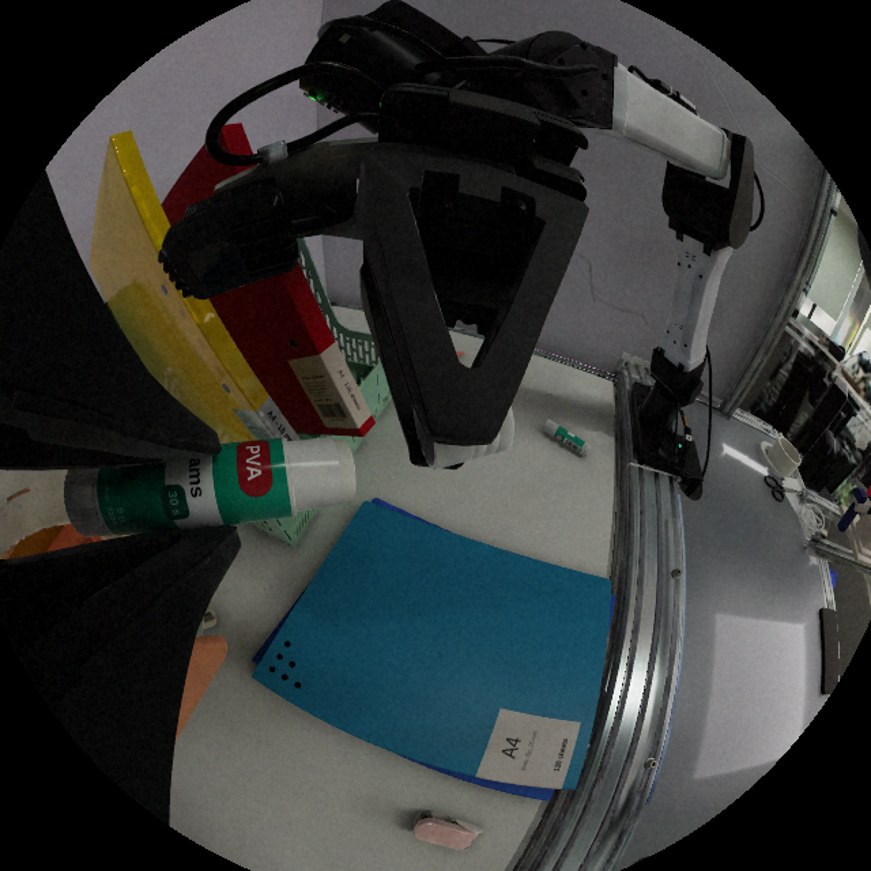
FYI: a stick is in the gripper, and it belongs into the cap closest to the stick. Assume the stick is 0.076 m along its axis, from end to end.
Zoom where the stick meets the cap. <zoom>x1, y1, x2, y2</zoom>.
<zoom>130, 280, 510, 660</zoom>
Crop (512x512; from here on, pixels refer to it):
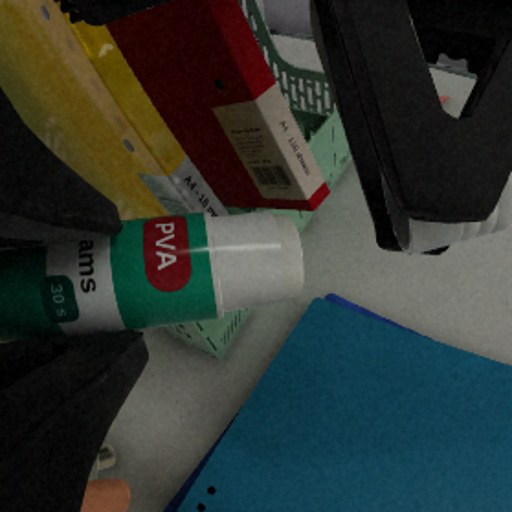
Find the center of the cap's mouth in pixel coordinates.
(395, 202)
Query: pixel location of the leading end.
(294, 254)
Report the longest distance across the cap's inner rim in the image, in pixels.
97
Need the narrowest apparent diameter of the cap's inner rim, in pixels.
19
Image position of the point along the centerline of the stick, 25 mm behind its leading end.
(163, 271)
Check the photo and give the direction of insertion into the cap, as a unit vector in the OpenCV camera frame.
[0.95, -0.22, 0.22]
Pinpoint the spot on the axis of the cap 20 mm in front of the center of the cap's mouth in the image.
(286, 228)
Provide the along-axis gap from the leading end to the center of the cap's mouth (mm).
20.1
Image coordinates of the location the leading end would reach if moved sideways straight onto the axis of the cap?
(286, 228)
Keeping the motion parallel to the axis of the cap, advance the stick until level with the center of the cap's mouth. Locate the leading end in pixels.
(395, 230)
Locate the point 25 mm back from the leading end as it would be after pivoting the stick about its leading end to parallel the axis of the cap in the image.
(173, 283)
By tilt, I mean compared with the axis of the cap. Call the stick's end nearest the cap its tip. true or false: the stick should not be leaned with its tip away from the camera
true
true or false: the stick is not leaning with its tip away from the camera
false
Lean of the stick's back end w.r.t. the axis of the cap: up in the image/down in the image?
up
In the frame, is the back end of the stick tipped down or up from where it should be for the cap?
up
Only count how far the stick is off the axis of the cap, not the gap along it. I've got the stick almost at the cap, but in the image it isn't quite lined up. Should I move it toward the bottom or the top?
top
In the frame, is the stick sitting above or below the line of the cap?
Below
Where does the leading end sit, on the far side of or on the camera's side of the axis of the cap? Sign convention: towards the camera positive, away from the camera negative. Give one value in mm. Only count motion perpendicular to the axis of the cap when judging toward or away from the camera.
-5.9
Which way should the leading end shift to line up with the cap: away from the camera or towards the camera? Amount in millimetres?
5.9 mm towards
